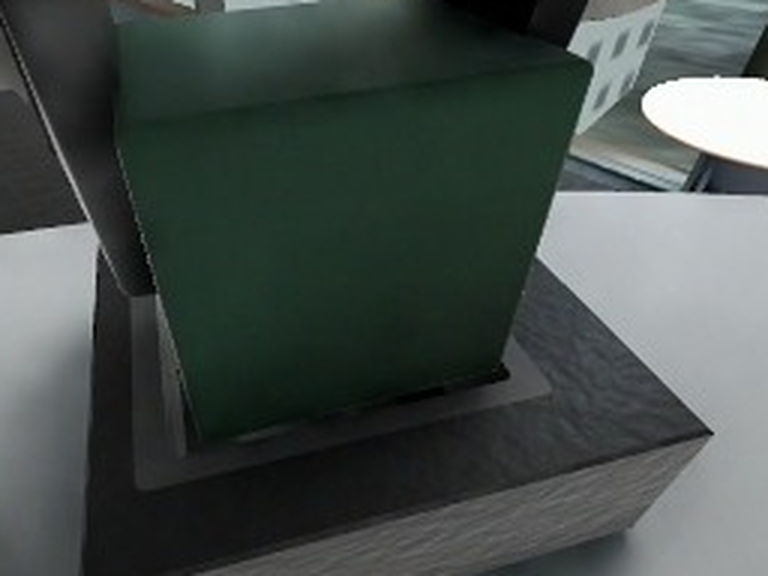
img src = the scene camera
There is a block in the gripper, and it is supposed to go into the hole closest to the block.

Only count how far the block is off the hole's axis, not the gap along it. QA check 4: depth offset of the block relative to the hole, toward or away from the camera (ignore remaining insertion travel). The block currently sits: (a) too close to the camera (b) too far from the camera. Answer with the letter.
a
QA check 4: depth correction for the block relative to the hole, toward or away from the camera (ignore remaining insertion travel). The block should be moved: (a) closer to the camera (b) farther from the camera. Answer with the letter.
b
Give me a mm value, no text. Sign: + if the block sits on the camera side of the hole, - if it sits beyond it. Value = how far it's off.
3
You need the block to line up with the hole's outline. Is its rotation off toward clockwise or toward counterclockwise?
It's off toward counterclockwise.
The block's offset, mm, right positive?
1 mm
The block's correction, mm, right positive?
-1 mm
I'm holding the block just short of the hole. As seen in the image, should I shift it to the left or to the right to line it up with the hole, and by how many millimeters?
To the left, 1 mm
